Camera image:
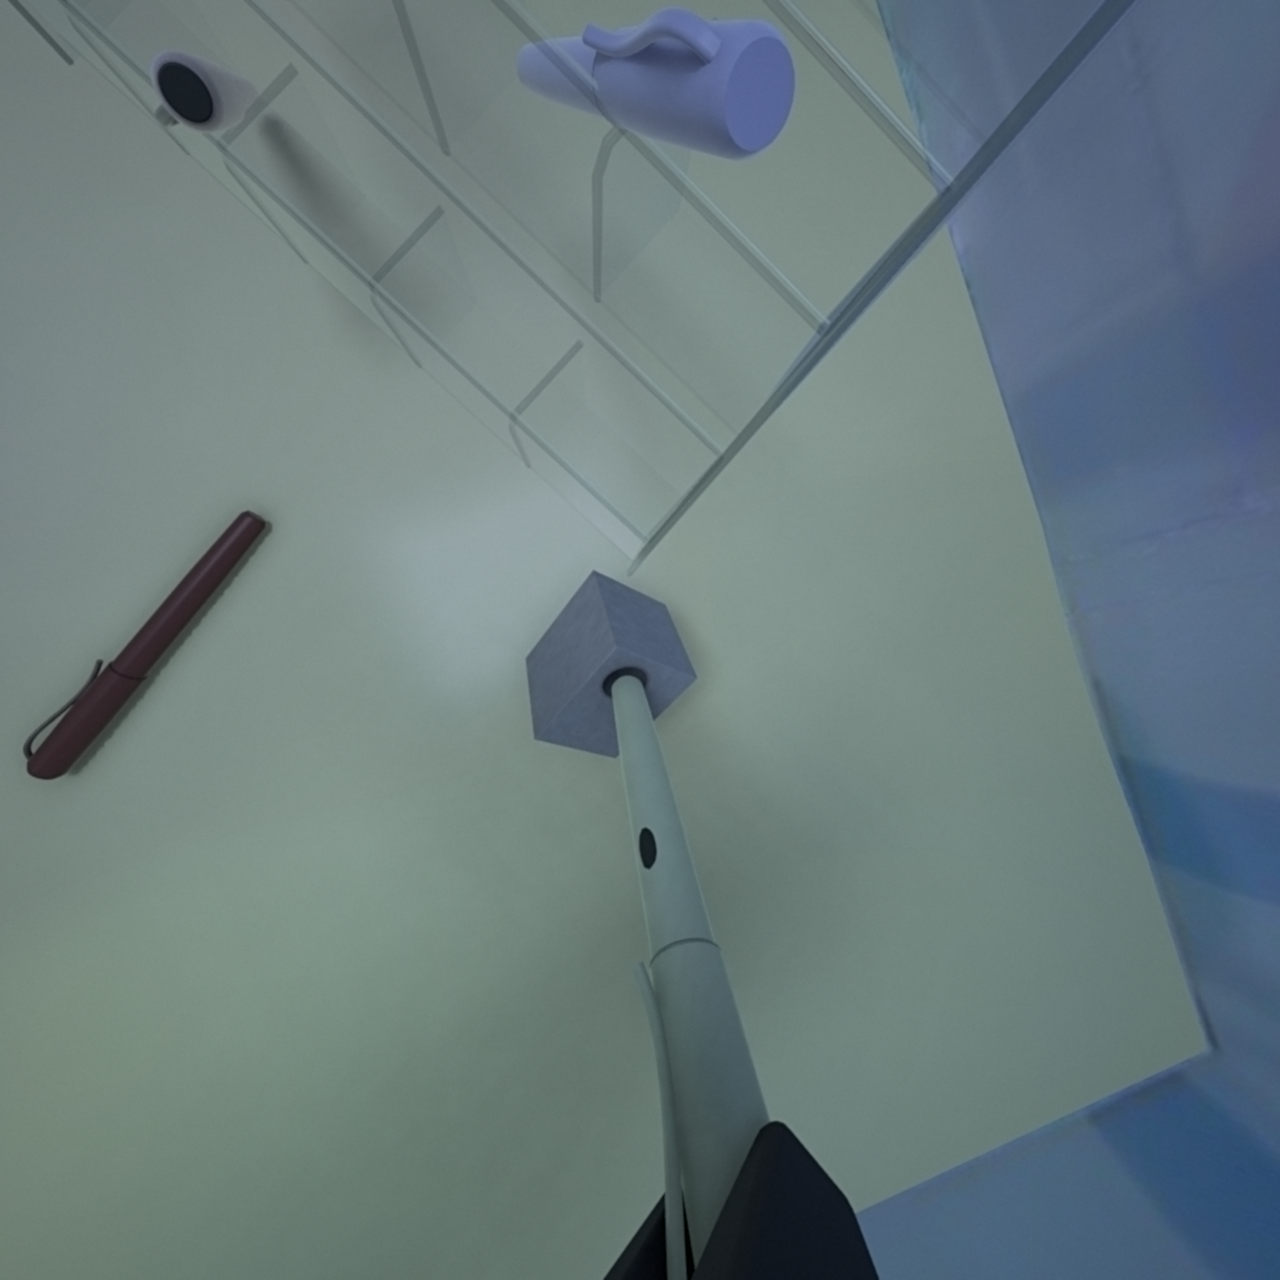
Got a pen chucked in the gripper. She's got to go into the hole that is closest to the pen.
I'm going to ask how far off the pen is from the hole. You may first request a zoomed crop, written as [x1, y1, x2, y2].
[550, 630, 710, 790]
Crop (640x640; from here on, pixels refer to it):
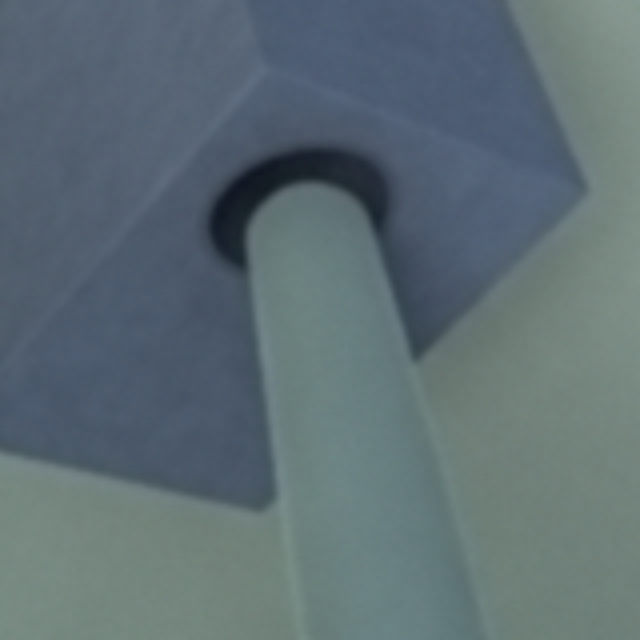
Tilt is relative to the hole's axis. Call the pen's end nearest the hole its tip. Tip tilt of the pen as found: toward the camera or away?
As found, the tip is tilted 13° away from the camera.
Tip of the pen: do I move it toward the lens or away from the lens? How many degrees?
Toward the lens, 13°
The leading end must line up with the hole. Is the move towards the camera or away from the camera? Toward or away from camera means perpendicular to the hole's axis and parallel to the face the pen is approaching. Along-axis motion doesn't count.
Away
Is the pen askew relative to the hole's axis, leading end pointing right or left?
Right
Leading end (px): (305, 221)
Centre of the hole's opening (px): (300, 213)
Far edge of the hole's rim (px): (316, 269)
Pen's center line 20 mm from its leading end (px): (339, 382)
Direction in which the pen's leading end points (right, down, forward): [-0.15, -0.51, 0.85]
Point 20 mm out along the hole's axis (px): (356, 406)
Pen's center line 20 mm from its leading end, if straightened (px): (364, 419)
